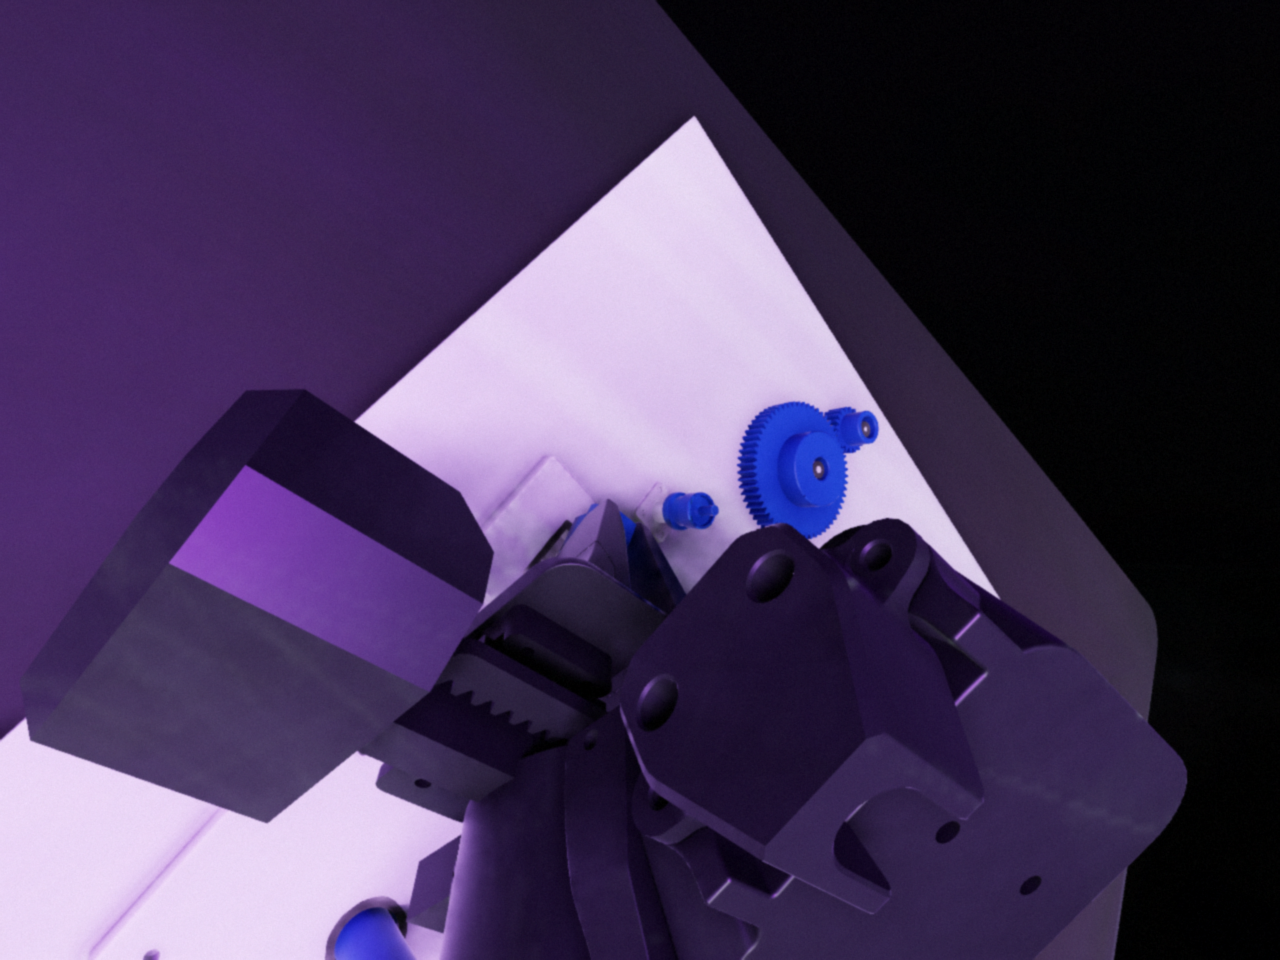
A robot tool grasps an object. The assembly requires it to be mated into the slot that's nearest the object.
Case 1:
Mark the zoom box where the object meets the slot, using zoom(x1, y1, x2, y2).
zoom(500, 500, 630, 630)
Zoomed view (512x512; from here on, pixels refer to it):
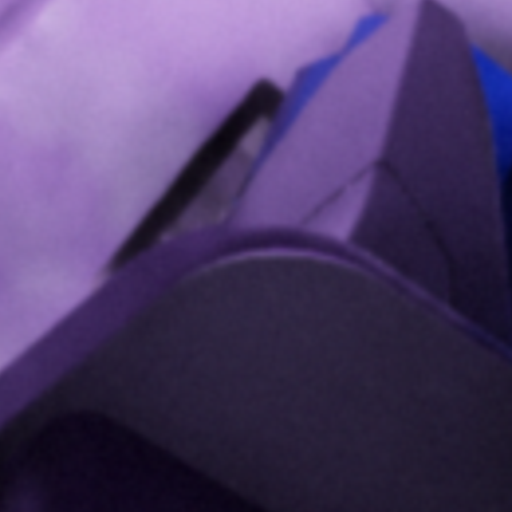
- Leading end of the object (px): (285, 179)
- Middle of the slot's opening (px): (225, 222)
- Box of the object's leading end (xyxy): [209, 66, 356, 295]
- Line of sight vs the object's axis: 35°
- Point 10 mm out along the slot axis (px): (281, 226)
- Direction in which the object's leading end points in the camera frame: [-0.63, 0.24, 0.74]
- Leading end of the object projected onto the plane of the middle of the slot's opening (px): (201, 175)
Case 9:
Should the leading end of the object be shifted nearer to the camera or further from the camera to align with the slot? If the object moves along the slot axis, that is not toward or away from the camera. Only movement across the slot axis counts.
Further
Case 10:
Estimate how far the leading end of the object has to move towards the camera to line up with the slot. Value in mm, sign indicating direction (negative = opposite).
-2.6
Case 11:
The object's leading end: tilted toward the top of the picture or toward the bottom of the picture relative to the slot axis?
Down
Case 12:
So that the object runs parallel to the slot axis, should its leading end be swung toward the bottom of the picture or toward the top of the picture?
Up
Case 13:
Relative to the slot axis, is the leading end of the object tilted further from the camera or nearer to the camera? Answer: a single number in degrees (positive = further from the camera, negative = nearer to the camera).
-4
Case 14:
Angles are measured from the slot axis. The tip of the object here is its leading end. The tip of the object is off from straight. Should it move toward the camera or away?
away
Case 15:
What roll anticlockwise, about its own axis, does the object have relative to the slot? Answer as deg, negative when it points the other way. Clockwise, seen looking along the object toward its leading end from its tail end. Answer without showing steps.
9
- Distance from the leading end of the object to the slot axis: 4.7 mm
